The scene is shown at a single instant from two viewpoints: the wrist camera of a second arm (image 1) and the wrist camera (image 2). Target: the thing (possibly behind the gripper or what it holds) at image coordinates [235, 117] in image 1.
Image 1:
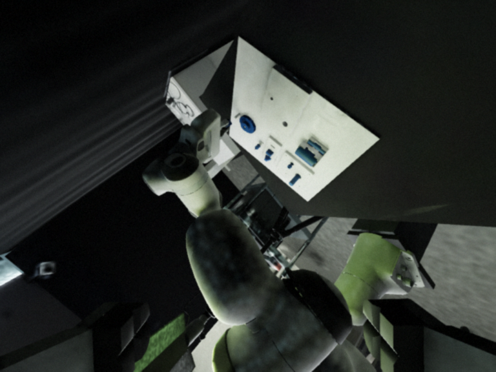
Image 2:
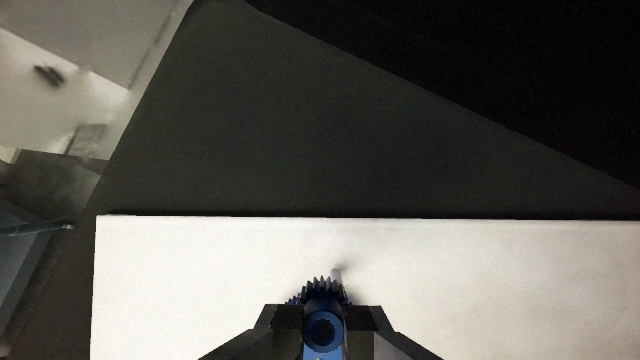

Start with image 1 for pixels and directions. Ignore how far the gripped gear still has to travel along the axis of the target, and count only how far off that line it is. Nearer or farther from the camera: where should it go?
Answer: nearer

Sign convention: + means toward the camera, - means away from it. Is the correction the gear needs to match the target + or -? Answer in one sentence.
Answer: The correction is +.
